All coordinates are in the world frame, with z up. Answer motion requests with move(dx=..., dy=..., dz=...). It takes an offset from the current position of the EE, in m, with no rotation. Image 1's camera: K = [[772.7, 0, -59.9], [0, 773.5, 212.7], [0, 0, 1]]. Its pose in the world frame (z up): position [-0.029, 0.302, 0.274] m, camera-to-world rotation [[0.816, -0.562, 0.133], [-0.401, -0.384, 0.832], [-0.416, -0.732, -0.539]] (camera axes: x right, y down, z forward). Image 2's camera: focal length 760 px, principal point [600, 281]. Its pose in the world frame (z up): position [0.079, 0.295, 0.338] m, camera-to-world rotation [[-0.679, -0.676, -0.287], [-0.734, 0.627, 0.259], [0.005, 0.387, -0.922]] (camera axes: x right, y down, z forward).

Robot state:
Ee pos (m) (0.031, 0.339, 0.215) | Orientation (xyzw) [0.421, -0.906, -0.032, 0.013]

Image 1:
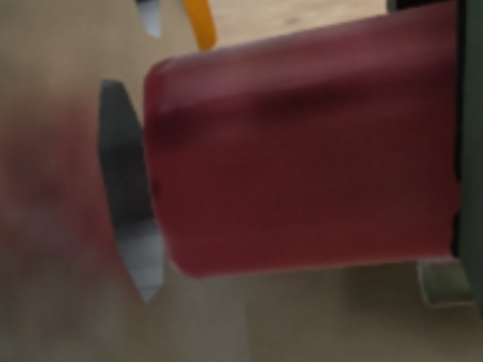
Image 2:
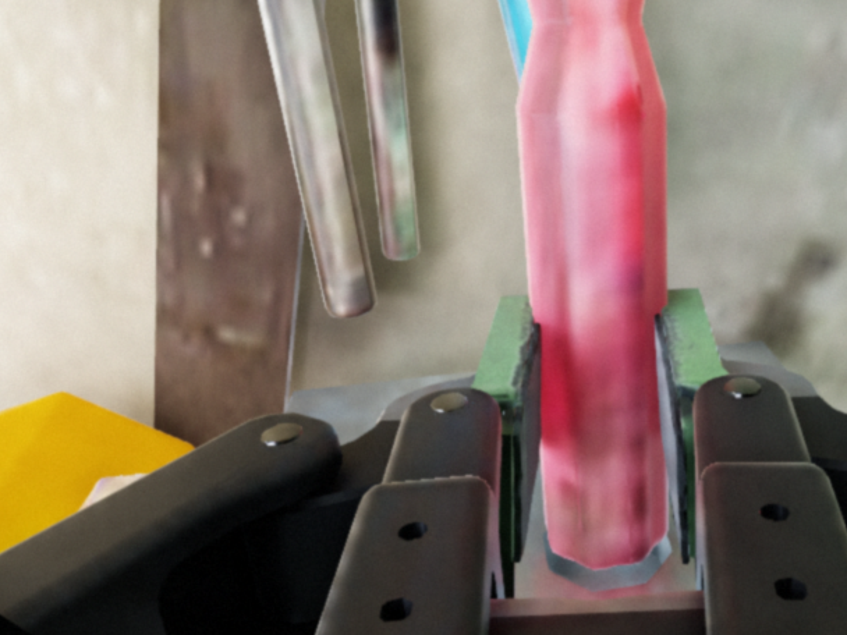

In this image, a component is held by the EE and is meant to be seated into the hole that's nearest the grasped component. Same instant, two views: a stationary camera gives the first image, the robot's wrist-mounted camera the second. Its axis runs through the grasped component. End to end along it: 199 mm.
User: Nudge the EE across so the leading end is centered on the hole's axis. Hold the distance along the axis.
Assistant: move(dx=0.000, dy=0.000, dz=-0.002)

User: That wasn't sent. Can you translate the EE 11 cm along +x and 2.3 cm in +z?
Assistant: move(dx=0.110, dy=0.000, dz=0.023)
